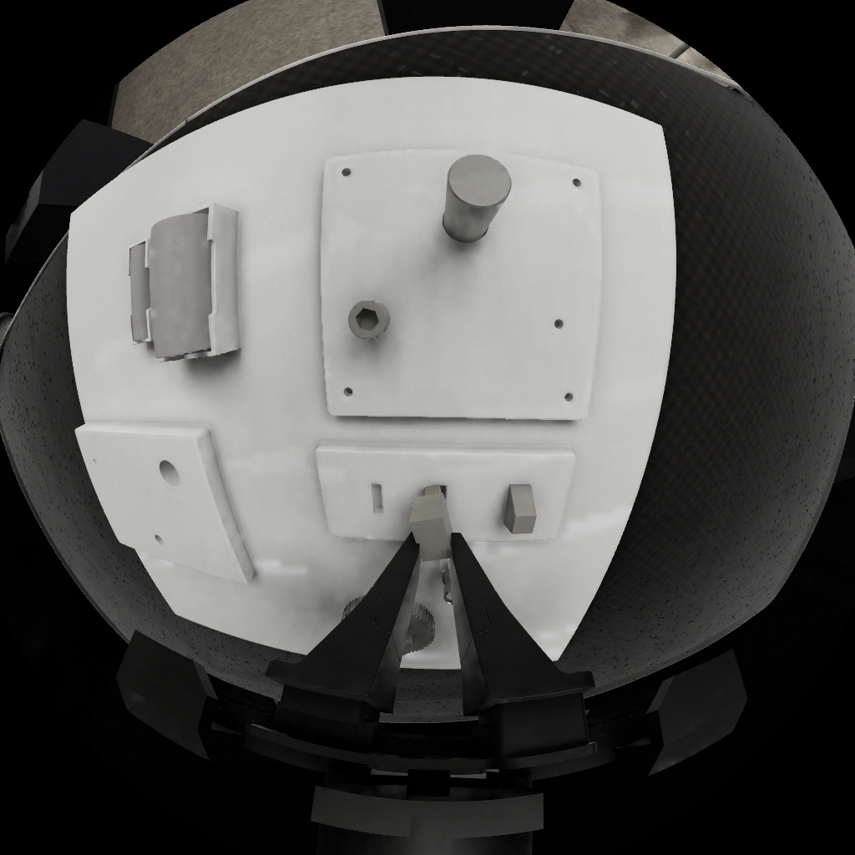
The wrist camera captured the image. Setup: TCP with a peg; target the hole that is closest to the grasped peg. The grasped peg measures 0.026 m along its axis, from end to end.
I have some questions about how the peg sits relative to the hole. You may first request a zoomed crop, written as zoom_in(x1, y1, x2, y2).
zoom_in(350, 450, 470, 570)
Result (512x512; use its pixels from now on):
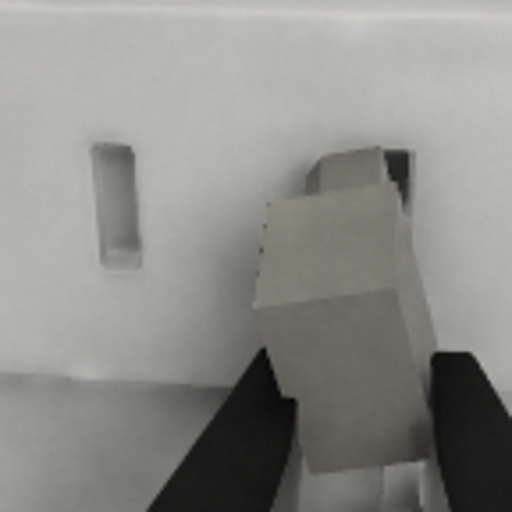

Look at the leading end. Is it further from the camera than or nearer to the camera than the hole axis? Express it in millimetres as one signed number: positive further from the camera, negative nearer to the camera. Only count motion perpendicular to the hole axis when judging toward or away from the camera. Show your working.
Leading end at (359, 217), hole at (363, 225)
Gap along the axis ≈ 3.9 mm
Pushed straight in, it lands at (359, 196)
Its miss has a component of 28.5 px nearer to the camera
Scale that way ≈ 7.74 px/mm
Offset = 28.5 / 7.74 = 3.7 mm
Answer: -3.7

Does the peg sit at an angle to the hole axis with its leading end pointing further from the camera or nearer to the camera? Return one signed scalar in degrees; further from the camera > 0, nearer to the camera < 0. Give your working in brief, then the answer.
Leading end at (359, 217)
20 mm back along its center line: (352, 344)
If it were straight, that would be at (356, 339)
The difference has a component of 5.0 px further from the camera
At about 8.36 px/mm, that's 5.0 / 8.36 = 0.6 mm
Its rear end leans asin(0.6 / 20) = 2° that way, so its leading end points nearer to the camera
Answer: -2

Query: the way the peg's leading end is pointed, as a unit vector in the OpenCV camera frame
[0.05, -0.39, 0.92]

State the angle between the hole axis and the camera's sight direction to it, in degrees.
35 deg

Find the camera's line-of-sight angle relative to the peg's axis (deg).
36 deg

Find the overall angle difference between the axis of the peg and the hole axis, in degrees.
2 deg
